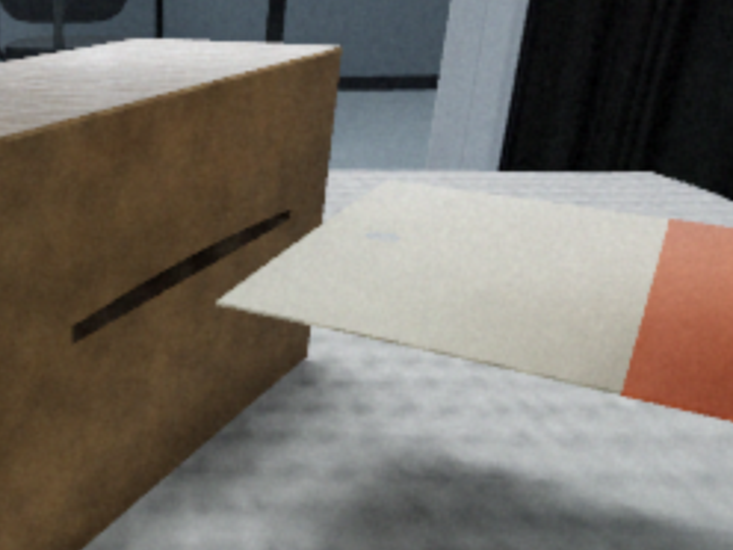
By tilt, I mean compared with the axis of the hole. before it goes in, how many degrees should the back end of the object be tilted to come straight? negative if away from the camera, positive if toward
+2.4°
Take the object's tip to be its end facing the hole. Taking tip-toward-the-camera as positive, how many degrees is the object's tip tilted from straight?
2.4 degrees
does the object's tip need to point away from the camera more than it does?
yes
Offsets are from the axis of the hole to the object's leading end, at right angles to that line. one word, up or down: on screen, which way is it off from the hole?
up
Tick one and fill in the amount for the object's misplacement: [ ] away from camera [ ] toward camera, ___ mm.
Toward camera, 1.8 mm
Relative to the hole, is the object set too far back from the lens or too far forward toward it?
Too far forward toward the lens, 1.8 mm.
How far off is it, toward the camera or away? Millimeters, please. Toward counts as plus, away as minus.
+1.8 mm
